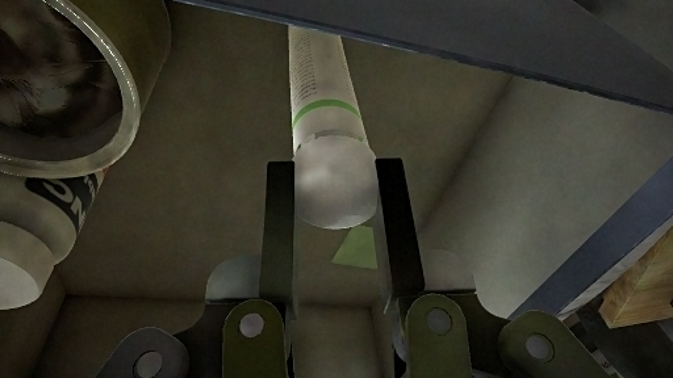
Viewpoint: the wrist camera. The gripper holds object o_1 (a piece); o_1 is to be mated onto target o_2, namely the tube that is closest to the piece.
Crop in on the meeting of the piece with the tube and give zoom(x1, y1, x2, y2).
zoom(260, 60, 400, 200)
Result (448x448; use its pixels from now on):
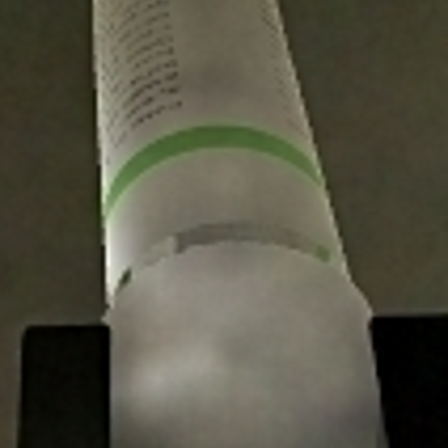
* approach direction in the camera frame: [-0.10, -0.71, 0.70]

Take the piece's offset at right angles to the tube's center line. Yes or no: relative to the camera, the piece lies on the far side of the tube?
No

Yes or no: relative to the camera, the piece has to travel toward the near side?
No
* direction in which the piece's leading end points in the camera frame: [-0.07, -0.71, 0.70]
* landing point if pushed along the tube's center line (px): (228, 280)
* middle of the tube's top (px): (233, 316)
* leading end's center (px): (237, 346)
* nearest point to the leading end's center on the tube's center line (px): (242, 381)
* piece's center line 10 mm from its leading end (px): (245, 427)
